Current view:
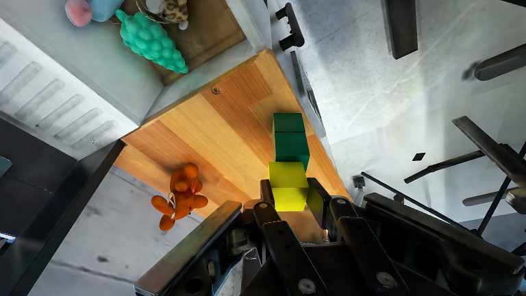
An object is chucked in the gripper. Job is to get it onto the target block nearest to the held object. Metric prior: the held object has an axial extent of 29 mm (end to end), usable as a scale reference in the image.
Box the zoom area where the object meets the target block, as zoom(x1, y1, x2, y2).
zoom(230, 150, 330, 250)
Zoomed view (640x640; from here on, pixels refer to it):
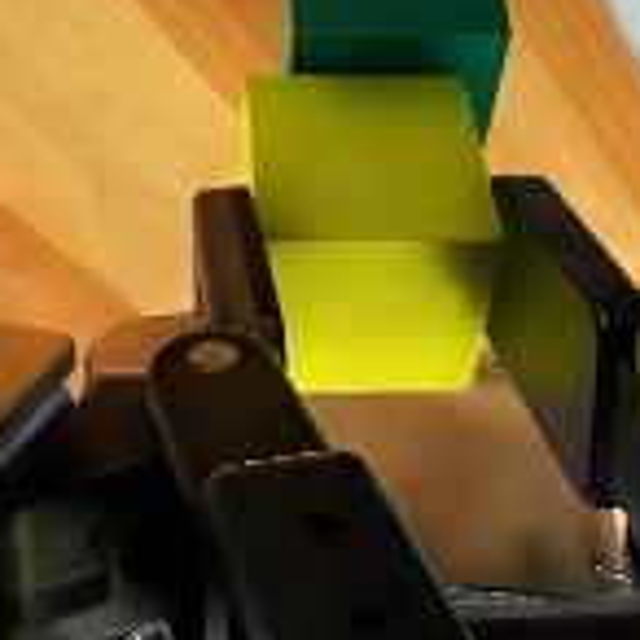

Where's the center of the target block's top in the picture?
[392, 104]

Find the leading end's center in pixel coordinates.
[344, 152]

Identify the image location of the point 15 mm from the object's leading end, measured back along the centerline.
[356, 233]

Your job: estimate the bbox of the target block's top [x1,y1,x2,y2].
[282, 33, 515, 168]

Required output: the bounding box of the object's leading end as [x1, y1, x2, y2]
[235, 73, 463, 224]

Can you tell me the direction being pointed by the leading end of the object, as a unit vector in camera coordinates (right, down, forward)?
[-0.03, -0.60, 0.80]

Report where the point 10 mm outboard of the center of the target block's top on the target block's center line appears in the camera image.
[399, 162]

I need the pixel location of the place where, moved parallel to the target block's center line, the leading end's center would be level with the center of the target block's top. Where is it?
[342, 128]

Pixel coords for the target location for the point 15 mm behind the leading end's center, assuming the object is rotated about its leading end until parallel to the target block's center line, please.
[352, 244]

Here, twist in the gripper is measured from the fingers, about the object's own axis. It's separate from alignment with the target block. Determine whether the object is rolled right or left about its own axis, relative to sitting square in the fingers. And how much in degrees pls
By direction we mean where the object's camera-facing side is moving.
1° right

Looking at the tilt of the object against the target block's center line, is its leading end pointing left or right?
Left

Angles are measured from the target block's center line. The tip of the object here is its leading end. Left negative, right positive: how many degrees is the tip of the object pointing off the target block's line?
-3°

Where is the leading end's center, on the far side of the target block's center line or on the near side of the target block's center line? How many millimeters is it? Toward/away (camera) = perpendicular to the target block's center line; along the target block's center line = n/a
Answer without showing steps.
4 mm to the far side

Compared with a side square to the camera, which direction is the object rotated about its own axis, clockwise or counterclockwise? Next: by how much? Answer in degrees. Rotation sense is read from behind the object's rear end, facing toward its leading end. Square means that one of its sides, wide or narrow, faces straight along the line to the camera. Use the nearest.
11° clockwise

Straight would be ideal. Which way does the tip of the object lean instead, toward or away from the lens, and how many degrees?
Away from the lens, 9°
